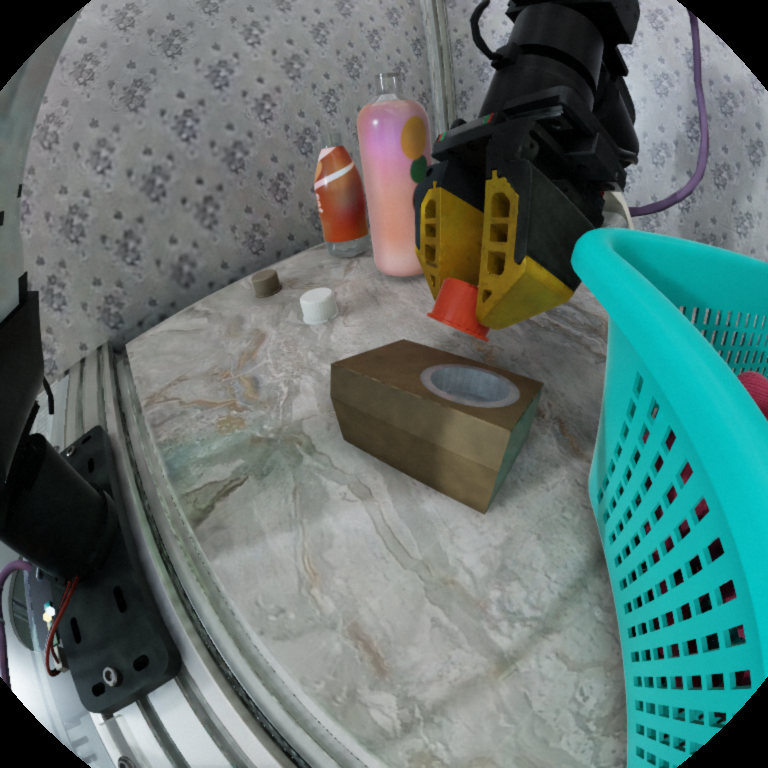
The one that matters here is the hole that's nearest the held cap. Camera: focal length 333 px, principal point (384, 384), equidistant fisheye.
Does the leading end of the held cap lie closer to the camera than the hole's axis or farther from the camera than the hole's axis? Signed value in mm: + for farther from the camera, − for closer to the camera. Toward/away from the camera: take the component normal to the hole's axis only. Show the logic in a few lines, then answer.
Leading end at (457, 328), hole at (470, 383)
Gap along the axis ≈ 17.3 mm
Pushed straight in, it lands at (452, 361)
Its miss has a component of 17.4 px farther from the camera
Scale that way ≈ 0.76 px/mm
Offset = 17.4 / 0.76 = 22.9 mm
Answer: +22.9
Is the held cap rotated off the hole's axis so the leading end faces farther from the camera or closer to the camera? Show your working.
If it were straight, the held cap would be seen about 77° from end-on
It's seen about 89° from end-on
Its tail end leans 89 - 77 = 12° farther from the camera, so its leading end points closer to the camera
Answer: Closer
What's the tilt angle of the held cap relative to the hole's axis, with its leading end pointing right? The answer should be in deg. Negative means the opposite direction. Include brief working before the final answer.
Leading end at (457, 328)
20 mm back along its center line: (473, 290)
If it were straight, that would be at (463, 287)
The difference has a component of 10.0 px right
At about 2.1 px/mm, that's 10.0 / 2.1 = 4.8 mm
Its tail end leans asin(4.8 / 20) = 14° that way, so its leading end points left
Answer: -14
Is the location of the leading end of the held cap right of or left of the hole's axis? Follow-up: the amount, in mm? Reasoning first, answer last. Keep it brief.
Leading end at (457, 328), hole at (470, 383)
Gap along the axis ≈ 17.3 mm
Pushed straight in, it lands at (452, 361)
Its miss has a component of 21.4 px left
Scale that way ≈ 2.13 px/mm
Offset = 21.4 / 2.13 = 10.0 mm
Answer: Left, 10.0 mm
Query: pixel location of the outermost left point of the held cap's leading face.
(426, 315)
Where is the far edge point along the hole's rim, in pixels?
(471, 369)
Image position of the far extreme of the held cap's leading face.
(457, 327)
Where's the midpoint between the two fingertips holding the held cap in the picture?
(461, 322)
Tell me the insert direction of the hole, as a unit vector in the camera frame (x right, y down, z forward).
[-0.08, 0.91, 0.41]
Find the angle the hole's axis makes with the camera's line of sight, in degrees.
68°
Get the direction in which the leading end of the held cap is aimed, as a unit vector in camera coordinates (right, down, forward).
[-0.36, 0.90, 0.26]
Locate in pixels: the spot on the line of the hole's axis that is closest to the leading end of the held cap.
(477, 345)
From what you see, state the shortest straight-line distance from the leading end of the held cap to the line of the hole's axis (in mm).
25.1 mm
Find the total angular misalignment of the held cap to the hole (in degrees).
18°
